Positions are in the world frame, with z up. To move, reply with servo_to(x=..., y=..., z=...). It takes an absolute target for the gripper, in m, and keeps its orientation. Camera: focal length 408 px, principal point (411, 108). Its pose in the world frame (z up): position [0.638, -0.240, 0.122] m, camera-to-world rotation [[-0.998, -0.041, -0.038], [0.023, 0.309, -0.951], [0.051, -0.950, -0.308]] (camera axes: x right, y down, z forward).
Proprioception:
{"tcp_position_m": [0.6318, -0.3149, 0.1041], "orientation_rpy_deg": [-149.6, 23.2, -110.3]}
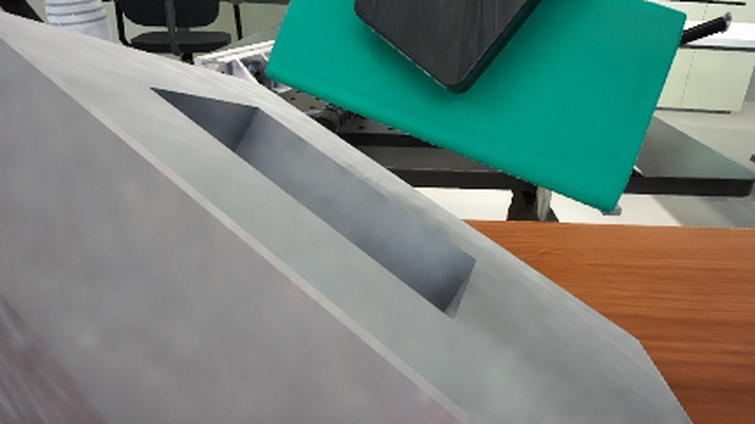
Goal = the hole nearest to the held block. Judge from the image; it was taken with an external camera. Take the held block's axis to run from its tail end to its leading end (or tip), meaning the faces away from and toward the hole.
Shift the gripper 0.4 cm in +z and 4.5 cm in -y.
servo_to(x=0.6318, y=-0.3599, z=0.1081)
